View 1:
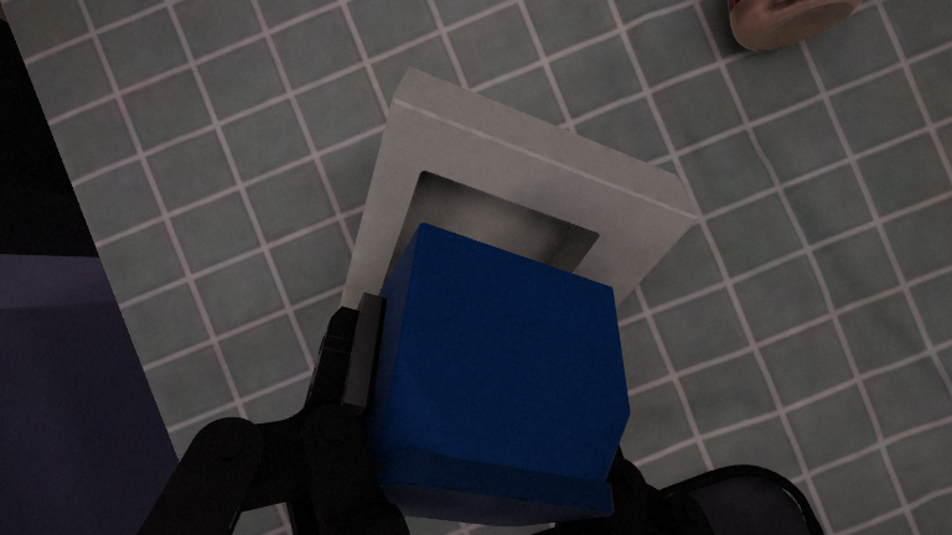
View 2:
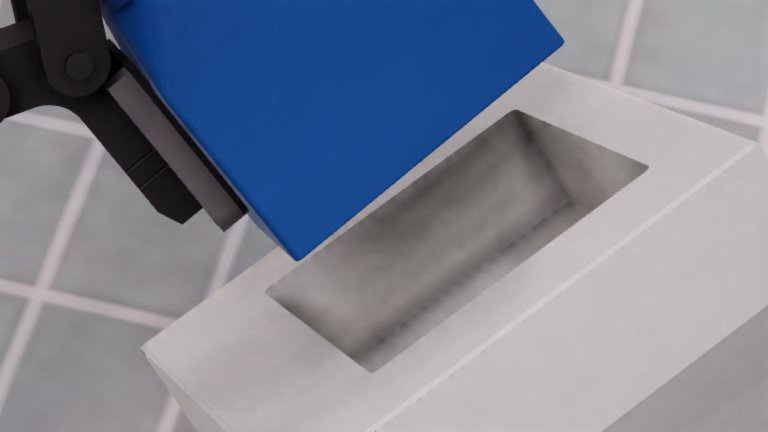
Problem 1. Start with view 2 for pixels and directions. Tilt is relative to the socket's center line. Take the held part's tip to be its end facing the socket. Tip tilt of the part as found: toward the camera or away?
As found, the tip is tilted 11° toward the camera.
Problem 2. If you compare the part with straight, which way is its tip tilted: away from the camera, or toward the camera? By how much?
Toward the camera, 11 degrees
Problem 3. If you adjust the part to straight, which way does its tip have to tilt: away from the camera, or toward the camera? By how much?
Away from the camera, 11 degrees
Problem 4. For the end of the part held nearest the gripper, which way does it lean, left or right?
left
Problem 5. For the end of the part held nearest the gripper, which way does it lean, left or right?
left
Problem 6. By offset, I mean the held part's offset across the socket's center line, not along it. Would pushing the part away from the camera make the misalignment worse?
No
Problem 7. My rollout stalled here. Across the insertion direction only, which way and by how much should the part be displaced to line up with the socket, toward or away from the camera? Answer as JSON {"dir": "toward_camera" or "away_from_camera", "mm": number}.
{"dir": "away_from_camera", "mm": 4.1}
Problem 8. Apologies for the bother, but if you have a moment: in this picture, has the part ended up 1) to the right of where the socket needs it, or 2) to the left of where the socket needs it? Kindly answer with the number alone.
1
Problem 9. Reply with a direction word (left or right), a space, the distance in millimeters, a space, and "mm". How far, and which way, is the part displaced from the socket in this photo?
right 2.1 mm
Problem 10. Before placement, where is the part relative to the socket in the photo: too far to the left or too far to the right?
It's too far to the right.
